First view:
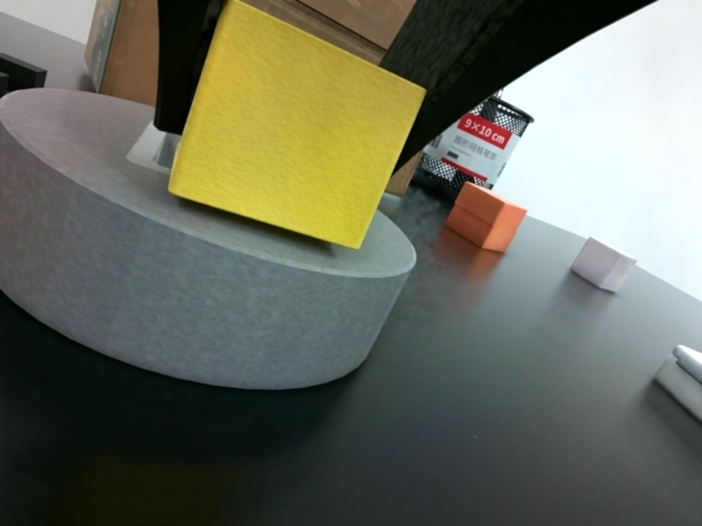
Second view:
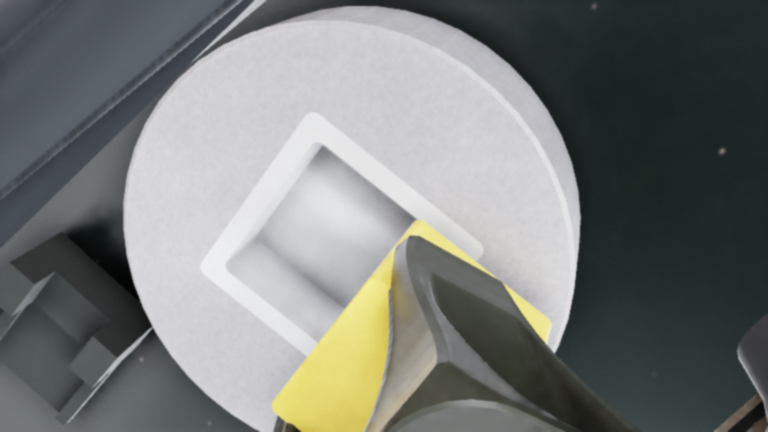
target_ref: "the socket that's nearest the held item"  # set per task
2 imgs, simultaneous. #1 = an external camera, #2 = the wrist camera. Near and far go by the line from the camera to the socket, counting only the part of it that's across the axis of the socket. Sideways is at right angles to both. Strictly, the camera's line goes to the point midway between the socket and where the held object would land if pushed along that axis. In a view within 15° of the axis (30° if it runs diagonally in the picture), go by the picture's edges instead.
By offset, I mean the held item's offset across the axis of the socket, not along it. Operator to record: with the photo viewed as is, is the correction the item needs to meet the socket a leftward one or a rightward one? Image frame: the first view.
Leftward

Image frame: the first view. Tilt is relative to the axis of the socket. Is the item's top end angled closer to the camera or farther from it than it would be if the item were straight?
It's angled farther from the camera.

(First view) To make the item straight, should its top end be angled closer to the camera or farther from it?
It should be angled closer to the camera.

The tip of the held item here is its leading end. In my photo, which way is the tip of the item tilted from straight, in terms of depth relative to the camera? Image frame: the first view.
Toward the camera

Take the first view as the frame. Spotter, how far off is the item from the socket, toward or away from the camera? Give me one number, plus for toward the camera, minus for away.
+24 mm
